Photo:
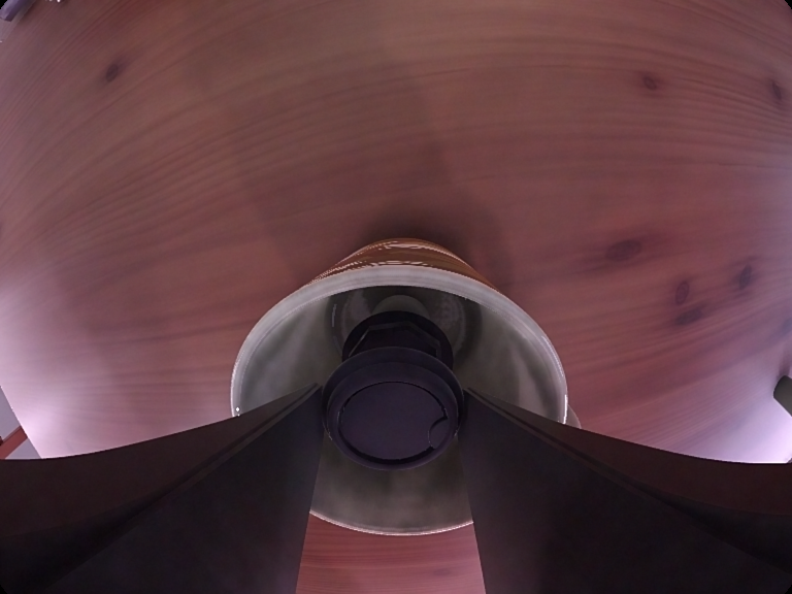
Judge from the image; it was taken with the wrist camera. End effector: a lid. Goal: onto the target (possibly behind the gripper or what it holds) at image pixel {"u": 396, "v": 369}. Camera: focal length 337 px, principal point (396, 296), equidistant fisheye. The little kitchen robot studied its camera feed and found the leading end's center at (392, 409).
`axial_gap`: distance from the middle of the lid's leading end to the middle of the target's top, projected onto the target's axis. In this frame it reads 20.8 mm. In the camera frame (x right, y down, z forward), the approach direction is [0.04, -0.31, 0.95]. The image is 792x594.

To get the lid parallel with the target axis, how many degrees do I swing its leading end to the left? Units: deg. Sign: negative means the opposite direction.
-4

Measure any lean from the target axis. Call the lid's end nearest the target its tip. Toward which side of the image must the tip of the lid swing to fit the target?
Right

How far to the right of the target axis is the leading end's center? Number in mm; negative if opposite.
-0.2

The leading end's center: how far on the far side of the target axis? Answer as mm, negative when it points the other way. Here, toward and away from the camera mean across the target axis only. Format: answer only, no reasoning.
-0.4
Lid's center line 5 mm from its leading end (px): (392, 422)
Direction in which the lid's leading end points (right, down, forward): [-0.03, -0.31, 0.95]
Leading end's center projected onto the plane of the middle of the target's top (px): (395, 368)
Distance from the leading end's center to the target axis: 0.5 mm
